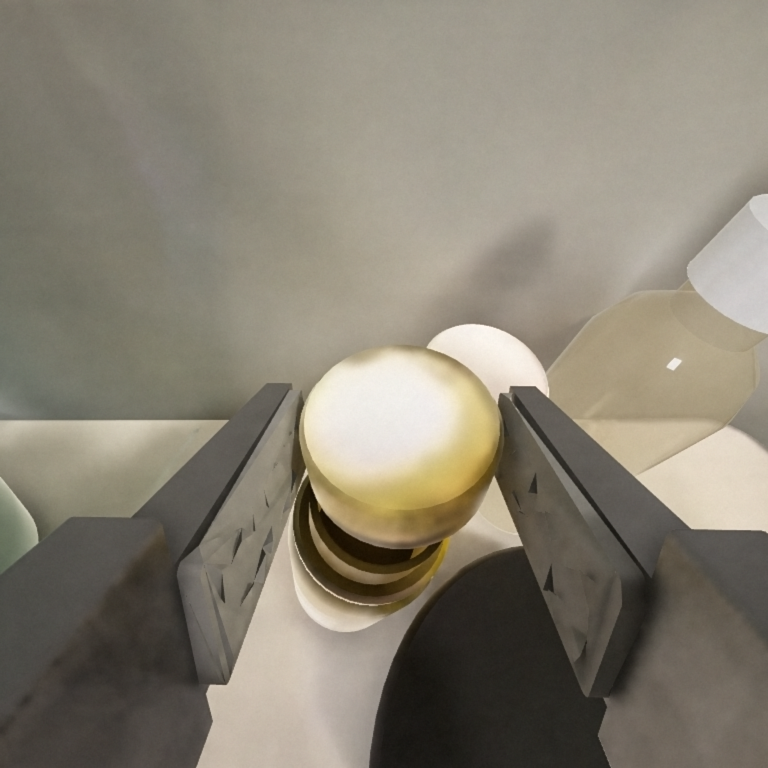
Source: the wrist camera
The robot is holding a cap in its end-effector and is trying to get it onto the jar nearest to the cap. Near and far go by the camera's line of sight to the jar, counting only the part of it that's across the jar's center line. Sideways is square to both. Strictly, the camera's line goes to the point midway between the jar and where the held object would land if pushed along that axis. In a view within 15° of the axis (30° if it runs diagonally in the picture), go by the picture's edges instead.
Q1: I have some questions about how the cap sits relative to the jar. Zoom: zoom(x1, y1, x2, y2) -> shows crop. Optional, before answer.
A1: zoom(220, 320, 590, 690)
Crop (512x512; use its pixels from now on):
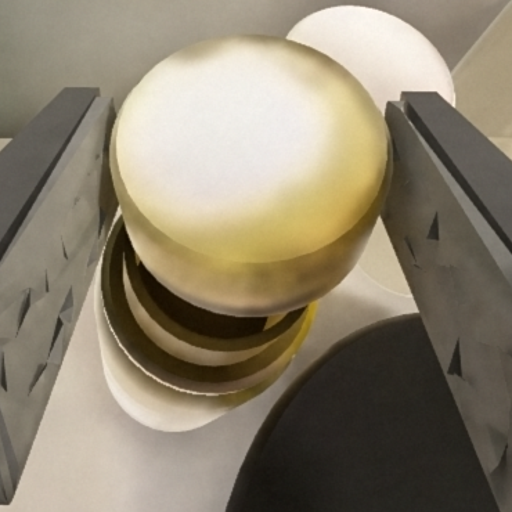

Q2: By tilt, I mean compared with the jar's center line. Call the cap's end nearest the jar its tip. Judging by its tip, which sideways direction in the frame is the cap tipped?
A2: Right

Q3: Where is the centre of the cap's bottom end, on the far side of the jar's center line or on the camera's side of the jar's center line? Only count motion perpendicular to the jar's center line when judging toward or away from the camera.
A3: far side

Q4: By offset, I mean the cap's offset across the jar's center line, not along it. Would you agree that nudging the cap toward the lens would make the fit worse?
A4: No
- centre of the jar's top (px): (224, 243)
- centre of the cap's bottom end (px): (247, 192)
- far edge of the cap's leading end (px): (288, 102)
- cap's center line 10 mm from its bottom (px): (249, 152)
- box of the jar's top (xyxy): [124, 155, 320, 350]
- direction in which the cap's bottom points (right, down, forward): [0.00, 0.62, 0.79]
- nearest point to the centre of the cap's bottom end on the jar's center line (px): (231, 228)
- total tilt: 9.9°
